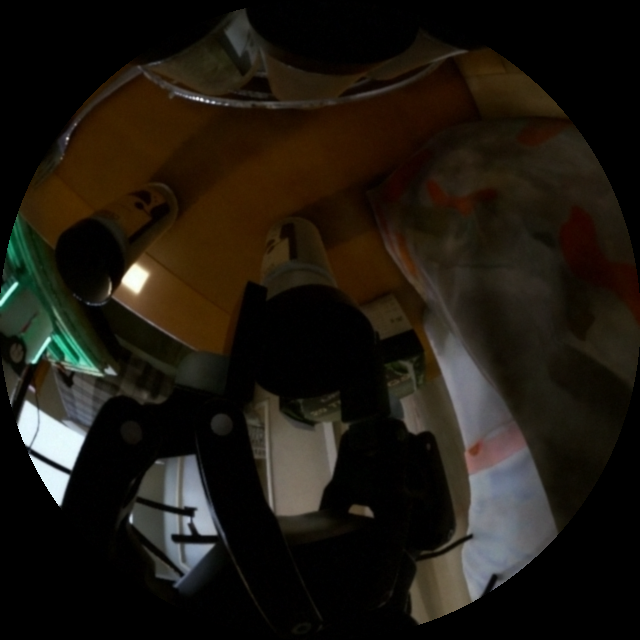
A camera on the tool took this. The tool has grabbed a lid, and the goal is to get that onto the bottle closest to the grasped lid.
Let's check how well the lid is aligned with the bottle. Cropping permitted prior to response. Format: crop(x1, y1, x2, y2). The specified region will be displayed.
crop(170, 160, 440, 430)
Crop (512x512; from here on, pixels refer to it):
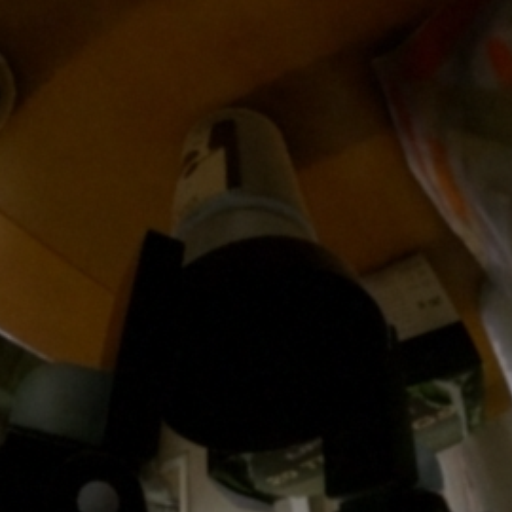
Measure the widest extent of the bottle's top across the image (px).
154 px
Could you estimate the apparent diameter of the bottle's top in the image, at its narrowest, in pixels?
118 px
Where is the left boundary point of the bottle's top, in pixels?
(168,276)
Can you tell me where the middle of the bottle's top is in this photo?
(244,267)
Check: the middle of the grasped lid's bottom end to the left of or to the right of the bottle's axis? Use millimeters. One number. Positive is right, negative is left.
2
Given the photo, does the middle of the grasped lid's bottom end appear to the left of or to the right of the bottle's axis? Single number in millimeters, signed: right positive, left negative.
2
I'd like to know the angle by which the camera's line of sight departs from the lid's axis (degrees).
41°
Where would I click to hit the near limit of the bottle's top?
(236,200)
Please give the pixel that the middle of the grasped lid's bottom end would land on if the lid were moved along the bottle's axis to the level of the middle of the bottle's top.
(248,235)
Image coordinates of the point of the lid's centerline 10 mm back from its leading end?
(272,372)
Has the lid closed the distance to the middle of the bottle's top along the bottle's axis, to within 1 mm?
No
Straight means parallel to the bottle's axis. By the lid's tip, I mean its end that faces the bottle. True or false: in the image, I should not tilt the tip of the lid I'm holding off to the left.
True
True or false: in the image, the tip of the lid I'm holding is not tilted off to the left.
False
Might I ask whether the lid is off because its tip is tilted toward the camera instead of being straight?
No
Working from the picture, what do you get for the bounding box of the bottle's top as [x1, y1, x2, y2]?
[167, 200, 320, 320]
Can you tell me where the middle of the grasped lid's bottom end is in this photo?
(261,338)
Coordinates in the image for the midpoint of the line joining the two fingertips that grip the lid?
(263,298)
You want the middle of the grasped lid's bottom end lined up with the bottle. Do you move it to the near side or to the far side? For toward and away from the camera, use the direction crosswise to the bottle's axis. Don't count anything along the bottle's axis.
Far side
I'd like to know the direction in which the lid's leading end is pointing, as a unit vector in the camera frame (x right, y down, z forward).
[-0.25, -0.56, 0.79]
